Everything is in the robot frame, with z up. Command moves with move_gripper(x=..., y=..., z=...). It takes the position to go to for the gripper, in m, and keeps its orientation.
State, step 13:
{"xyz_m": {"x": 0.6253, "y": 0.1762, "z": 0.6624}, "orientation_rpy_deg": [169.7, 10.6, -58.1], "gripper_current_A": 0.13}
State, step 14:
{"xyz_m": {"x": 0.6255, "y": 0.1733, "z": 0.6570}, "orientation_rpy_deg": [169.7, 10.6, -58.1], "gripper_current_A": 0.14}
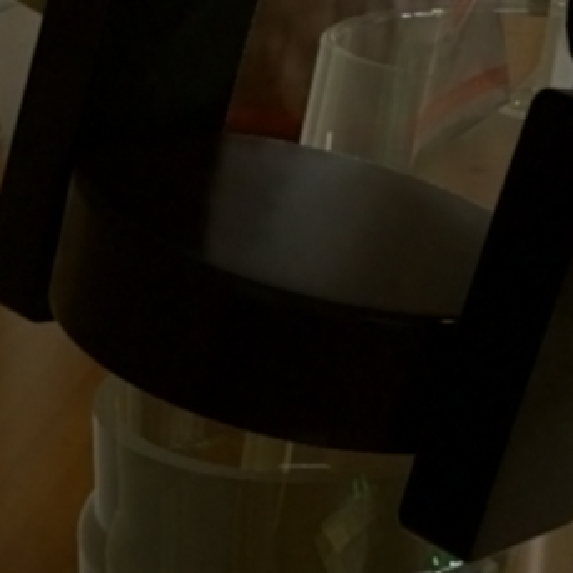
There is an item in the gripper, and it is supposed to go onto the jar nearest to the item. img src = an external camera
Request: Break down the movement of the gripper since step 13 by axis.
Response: {"x": 0.0002, "y": -0.0029, "z": -0.0054}
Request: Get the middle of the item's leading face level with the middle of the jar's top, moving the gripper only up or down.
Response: move_gripper(x=0.6255, y=0.1733, z=0.6504)
